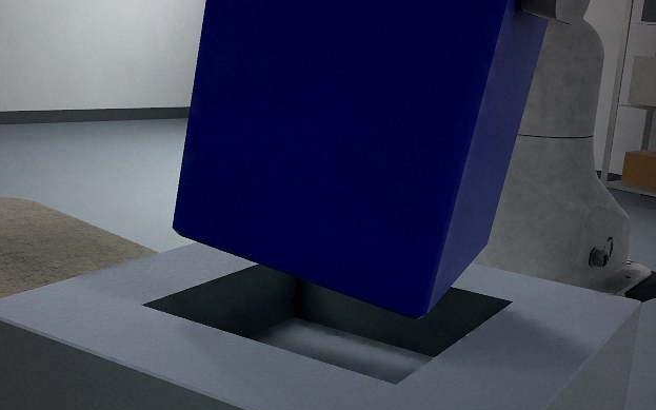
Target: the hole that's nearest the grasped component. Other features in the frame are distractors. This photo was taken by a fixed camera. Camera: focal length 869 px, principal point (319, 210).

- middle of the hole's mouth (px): (336, 303)
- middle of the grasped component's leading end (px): (340, 240)
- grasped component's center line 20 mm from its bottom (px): (364, 132)
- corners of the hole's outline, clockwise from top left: (139, 305), (297, 250), (514, 302), (396, 385)
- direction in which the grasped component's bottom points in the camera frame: [-0.19, 0.93, 0.32]
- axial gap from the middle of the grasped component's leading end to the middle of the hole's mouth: 12 mm
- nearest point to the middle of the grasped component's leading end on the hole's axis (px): (341, 241)
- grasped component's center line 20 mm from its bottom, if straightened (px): (349, 128)
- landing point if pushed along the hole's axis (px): (335, 302)

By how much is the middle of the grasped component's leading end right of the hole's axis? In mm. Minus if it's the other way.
0

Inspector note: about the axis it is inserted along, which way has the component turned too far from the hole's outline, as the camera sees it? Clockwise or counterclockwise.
counterclockwise

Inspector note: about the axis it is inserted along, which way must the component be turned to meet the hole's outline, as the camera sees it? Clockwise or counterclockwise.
clockwise

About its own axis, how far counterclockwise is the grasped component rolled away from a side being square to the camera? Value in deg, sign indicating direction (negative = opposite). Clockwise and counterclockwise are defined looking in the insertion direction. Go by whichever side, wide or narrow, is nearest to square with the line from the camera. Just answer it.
-18

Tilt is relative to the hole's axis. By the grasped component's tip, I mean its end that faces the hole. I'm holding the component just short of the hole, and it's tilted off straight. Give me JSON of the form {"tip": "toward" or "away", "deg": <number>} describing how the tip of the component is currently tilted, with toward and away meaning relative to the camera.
{"tip": "away", "deg": 6}

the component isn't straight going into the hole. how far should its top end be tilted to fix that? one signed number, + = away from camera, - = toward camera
+6°

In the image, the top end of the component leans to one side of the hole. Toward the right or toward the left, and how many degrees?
Toward the right, 7°

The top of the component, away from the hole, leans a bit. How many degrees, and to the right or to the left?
7° to the right
